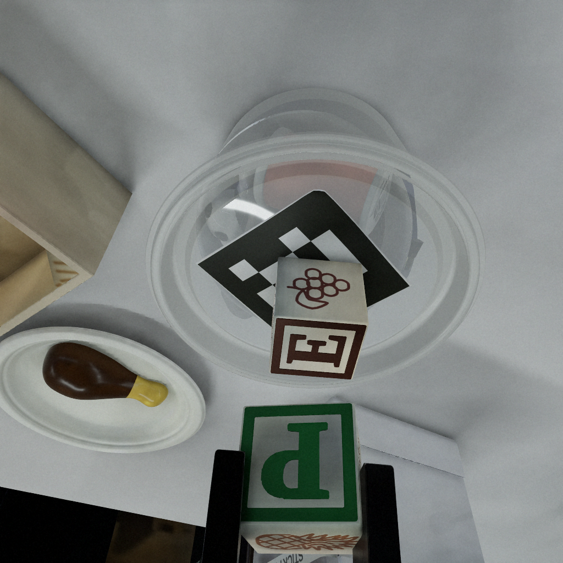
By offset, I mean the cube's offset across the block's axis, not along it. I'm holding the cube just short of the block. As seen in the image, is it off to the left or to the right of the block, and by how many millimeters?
To the left, 3.4 mm
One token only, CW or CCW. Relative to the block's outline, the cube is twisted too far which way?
CCW
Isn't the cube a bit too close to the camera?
Yes
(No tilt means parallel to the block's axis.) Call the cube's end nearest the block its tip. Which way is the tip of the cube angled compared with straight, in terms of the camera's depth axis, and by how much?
Toward the camera, 7°
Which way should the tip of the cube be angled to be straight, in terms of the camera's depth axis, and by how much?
Away from the camera, 7°
